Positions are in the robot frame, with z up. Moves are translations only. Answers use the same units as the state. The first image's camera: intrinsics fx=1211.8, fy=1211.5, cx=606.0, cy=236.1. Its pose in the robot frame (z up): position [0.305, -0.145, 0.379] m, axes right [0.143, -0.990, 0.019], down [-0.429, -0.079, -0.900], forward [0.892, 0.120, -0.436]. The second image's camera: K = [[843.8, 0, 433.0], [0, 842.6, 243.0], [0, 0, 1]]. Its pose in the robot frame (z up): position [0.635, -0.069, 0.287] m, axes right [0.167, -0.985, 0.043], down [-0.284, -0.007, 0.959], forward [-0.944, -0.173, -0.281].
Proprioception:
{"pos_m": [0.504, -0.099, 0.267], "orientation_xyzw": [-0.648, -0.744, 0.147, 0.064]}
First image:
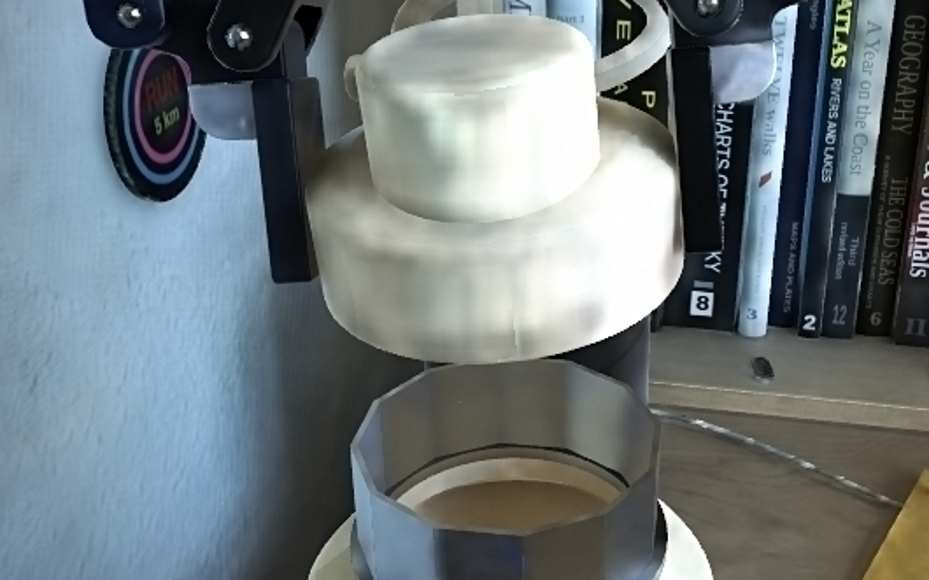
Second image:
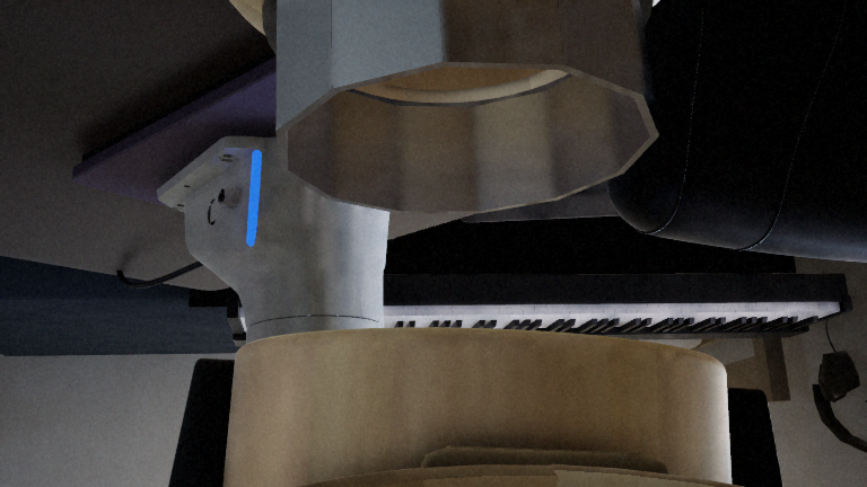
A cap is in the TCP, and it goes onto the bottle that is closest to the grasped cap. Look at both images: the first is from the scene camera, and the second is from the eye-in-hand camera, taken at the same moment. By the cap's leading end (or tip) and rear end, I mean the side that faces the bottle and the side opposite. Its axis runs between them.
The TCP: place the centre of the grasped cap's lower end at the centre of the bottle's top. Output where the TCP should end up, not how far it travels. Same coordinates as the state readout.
[0.498, -0.100, 0.231]

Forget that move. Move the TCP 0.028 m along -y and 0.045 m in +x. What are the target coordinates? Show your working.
Now at [0.504, -0.099, 0.267]
Move by [0.045, -0.028, 0.000]
x: 0.504 + 0.045 = 0.549
y: -0.099 - 0.028 = -0.127
z: 0.267 + 0.000 = 0.267
=> [0.549, -0.127, 0.267]

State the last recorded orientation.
[-0.648, -0.744, 0.147, 0.064]
